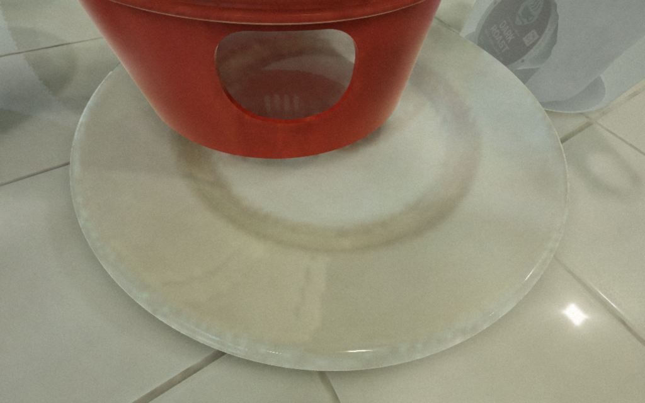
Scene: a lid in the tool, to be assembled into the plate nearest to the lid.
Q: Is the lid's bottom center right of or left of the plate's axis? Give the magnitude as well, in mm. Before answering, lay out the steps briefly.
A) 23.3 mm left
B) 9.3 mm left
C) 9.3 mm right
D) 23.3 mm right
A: Bottom at (281, 62), plate at (330, 98)
Gap along the axis ≈ 5.3 mm
Pushed straight in, it lands at (282, 73)
Its miss has a component of 48.0 px left
Scale that way ≈ 2.06 px/mm
Offset = 48.0 / 2.06 = 23.3 mm
Answer: A

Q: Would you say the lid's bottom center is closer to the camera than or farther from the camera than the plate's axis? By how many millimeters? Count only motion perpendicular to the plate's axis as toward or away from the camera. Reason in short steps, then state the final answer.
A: Bottom at (281, 62), plate at (330, 98)
Gap along the axis ≈ 5.3 mm
Pushed straight in, it lands at (282, 73)
Its miss has a component of 23.1 px farther from the camera
Scale that way ≈ 1.3 px/mm
Offset = 23.1 / 1.3 = 17.8 mm
Answer: 17.8 mm farther
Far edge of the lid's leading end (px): (285, 5)
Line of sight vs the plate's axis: 53°
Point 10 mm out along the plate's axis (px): (332, 77)
